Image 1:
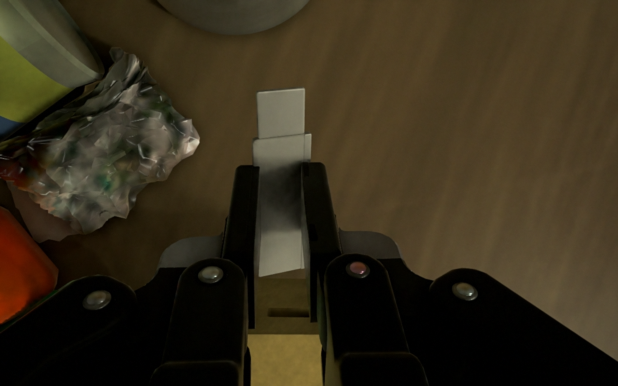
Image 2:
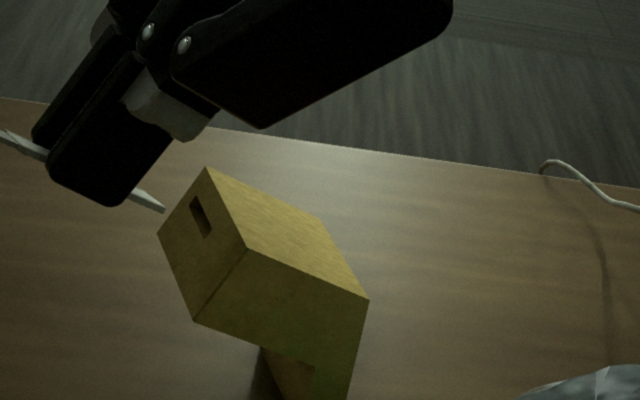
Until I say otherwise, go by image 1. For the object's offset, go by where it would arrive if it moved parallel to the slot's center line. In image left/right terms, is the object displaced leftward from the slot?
Yes

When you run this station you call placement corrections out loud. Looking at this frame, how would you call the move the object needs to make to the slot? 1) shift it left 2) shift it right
2

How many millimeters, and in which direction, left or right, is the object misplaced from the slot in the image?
4.3 mm, left

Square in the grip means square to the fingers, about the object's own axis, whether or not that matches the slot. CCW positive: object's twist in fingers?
+15.7°

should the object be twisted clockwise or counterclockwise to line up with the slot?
clockwise
